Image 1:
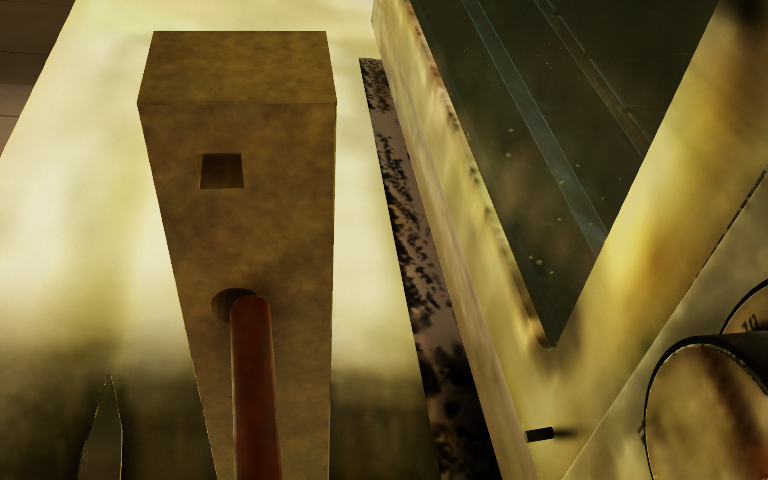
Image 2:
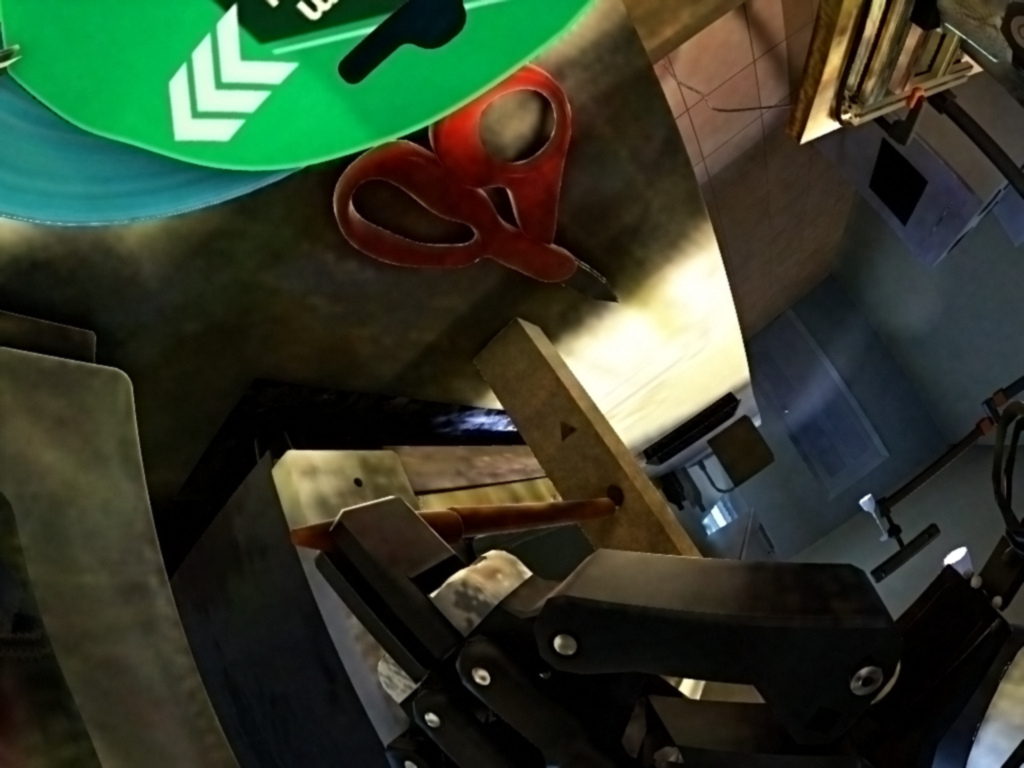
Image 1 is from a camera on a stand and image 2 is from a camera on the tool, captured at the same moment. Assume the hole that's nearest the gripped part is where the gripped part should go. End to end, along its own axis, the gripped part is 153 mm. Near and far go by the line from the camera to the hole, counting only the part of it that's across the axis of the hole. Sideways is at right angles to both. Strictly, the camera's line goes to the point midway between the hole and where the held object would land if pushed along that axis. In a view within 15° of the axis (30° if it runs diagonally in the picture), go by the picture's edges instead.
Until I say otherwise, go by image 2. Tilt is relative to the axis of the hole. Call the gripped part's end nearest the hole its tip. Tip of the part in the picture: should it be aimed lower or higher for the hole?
higher
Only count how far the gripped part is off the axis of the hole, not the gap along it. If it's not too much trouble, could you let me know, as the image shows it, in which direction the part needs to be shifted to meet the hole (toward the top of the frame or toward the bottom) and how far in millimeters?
Toward the top of the frame, 4.5 mm
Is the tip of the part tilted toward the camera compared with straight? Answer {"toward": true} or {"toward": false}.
{"toward": true}
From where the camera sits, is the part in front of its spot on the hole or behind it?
behind
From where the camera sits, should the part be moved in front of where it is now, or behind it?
in front
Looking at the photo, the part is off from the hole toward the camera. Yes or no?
No
